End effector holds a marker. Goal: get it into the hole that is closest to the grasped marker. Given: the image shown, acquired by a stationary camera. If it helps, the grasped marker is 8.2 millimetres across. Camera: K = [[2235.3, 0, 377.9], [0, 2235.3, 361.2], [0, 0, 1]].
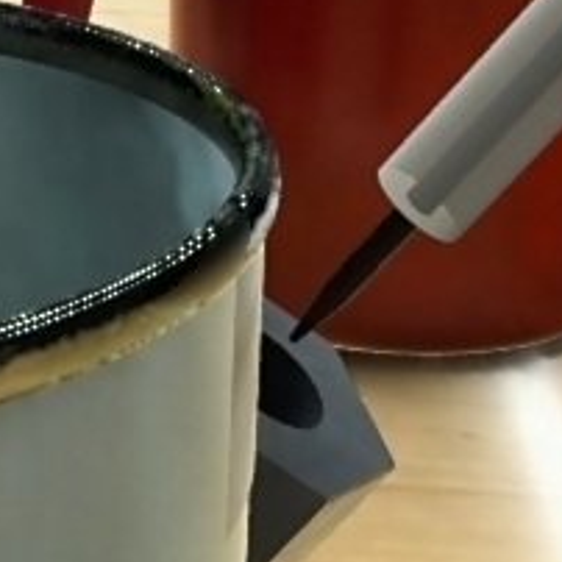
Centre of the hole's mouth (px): [265, 372]
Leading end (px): [291, 340]
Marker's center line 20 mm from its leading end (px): [451, 168]
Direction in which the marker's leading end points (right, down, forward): [-0.64, 0.66, 0.39]
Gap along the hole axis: 5.5 mm
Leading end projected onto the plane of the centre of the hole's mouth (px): [250, 385]
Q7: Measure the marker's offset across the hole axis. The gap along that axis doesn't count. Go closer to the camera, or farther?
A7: Farther.
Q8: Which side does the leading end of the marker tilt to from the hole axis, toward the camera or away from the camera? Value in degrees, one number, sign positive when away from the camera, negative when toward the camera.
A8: 0
